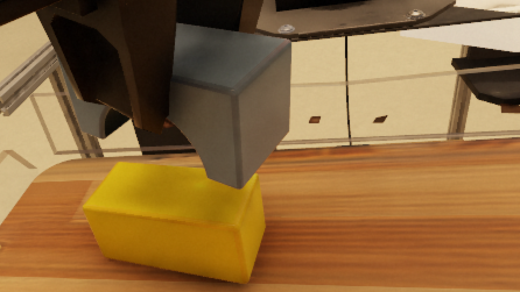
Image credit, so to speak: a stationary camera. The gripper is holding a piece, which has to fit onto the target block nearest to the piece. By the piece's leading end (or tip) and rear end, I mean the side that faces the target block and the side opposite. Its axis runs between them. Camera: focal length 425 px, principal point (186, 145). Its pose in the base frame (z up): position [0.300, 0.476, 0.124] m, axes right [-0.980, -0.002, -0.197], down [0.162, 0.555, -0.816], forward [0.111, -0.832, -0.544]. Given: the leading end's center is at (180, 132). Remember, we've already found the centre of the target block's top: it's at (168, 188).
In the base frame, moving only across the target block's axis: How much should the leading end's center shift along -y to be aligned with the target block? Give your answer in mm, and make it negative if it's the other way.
7
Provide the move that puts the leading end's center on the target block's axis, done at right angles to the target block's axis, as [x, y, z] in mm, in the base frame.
[10.2, -7.3, 0.0]
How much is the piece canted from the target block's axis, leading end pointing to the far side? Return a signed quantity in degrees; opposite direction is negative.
4
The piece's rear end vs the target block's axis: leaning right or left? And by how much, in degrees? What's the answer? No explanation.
Right, 4°
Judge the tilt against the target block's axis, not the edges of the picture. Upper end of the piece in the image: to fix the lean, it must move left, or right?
left
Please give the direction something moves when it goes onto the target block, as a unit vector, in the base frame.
[0.00, 0.00, -1.00]
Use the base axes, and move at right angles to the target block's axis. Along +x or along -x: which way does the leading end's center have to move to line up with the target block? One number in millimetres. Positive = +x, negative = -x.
10
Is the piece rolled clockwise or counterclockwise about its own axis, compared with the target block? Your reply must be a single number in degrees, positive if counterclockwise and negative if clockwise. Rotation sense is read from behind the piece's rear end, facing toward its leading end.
-14
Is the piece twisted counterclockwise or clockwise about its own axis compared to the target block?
Clockwise
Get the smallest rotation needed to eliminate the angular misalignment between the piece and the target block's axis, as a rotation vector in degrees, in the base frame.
[3, 4, 0]
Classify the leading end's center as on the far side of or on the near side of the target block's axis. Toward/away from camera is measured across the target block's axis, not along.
Near side
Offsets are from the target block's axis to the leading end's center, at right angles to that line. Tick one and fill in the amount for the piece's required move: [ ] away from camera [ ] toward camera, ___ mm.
Away from camera, 9 mm
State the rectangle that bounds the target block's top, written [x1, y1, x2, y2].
[78, 159, 259, 228]
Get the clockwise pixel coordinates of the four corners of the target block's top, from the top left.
(116, 159), (259, 170), (237, 228), (78, 206)
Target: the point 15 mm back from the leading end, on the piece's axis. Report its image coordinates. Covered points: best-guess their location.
(173, 90)
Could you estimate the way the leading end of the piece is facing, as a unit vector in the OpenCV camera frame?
[0.12, 0.80, 0.59]
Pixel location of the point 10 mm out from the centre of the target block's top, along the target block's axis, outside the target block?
(161, 167)
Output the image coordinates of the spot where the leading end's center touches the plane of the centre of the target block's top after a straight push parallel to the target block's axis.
(196, 197)
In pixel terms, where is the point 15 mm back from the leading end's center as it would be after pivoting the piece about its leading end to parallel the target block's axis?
(169, 90)
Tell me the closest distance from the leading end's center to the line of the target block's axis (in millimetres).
13 mm
